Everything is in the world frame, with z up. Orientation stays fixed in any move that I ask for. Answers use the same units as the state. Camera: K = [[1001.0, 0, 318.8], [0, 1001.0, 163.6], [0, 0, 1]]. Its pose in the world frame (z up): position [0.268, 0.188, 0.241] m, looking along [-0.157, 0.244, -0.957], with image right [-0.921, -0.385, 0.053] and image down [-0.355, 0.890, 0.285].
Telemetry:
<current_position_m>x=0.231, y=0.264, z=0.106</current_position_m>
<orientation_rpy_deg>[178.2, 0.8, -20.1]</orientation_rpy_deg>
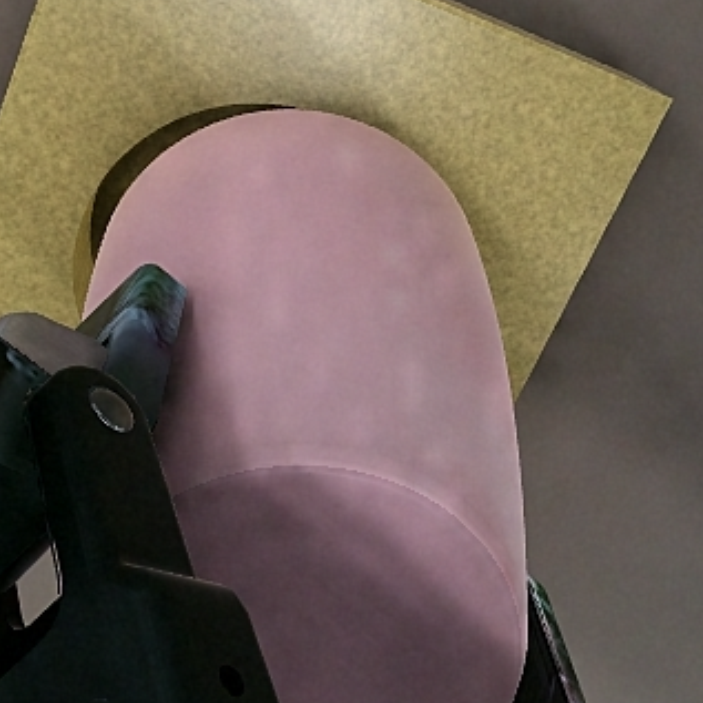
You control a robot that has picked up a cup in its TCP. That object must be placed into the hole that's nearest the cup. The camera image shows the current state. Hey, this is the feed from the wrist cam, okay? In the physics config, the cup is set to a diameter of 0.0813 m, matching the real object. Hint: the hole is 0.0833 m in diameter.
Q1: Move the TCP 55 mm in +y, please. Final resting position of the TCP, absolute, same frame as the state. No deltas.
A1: x=0.231, y=0.319, z=0.106
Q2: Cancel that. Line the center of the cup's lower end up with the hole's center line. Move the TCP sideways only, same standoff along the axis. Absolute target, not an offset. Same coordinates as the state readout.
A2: x=0.236, y=0.271, z=0.106
